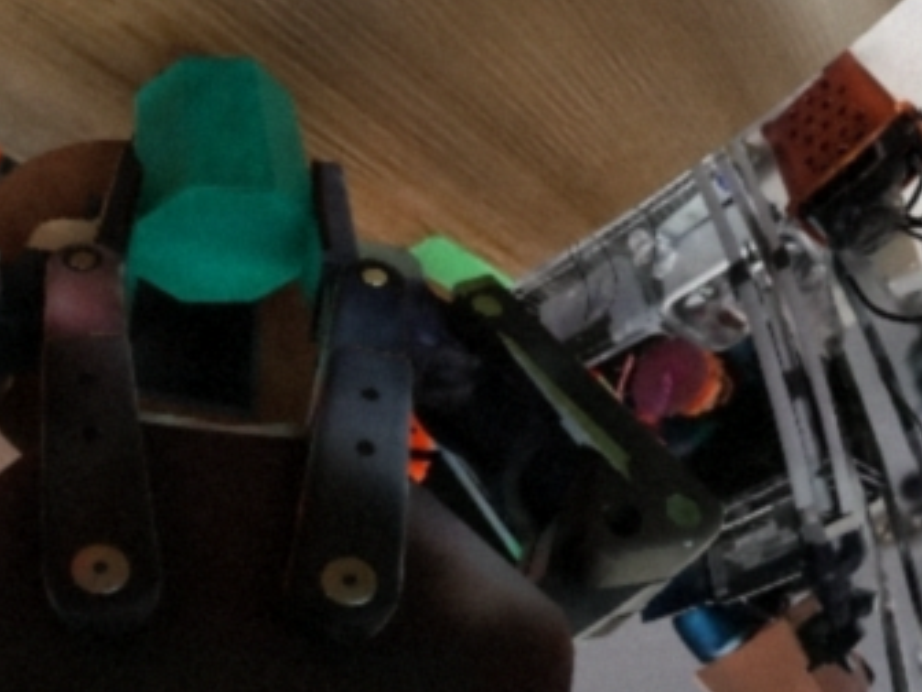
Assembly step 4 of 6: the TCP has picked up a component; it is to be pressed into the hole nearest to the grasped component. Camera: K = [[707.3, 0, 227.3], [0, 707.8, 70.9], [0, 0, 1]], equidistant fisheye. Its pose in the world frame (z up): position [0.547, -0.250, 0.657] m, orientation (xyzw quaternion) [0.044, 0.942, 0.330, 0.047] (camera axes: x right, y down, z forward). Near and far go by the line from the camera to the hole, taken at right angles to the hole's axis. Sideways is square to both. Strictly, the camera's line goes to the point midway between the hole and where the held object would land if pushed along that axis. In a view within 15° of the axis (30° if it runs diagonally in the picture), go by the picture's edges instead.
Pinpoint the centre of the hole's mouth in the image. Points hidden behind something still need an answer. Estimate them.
[167, 302]

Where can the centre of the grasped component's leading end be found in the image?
[212, 232]

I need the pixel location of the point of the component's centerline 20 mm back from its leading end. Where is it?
[219, 174]

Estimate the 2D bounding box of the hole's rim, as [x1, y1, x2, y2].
[59, 202, 255, 410]

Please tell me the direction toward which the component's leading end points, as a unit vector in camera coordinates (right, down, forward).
[-0.10, 0.79, 0.60]

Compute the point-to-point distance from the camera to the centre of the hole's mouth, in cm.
16.2 cm

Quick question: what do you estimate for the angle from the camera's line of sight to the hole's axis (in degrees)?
34

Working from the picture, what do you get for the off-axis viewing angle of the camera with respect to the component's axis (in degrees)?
40

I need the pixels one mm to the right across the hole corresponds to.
4.5

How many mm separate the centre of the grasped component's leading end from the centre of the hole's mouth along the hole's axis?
4.1 mm

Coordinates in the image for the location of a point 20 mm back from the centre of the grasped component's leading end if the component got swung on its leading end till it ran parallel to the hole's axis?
[242, 181]

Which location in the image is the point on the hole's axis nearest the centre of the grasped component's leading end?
[173, 294]

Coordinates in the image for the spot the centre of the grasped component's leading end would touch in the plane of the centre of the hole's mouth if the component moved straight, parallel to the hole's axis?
[206, 241]

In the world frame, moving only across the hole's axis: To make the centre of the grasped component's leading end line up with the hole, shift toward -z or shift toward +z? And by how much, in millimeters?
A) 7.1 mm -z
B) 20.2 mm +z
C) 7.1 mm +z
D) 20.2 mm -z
B

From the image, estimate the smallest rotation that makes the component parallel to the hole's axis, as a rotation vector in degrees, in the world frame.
[-2, 1, -15]

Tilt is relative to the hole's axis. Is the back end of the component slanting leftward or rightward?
It slants leftward.

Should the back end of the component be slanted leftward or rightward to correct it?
It should be slanted rightward.

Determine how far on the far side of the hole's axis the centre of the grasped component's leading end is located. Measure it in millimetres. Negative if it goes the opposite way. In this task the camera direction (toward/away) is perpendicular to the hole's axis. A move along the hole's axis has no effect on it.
21.5

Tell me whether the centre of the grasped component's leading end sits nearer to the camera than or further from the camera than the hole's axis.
further

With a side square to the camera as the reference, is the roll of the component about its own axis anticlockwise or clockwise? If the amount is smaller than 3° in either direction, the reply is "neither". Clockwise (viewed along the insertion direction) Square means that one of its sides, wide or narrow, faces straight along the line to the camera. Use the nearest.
anticlockwise

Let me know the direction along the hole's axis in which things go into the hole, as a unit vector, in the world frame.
[0.46, 0.89, 0.00]

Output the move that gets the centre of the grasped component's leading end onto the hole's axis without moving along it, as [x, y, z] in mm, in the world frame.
[6.7, -3.4, 20.2]

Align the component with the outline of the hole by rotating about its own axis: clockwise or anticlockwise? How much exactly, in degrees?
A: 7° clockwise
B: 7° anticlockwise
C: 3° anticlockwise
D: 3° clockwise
A

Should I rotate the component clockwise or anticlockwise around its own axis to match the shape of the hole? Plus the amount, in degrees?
7° clockwise
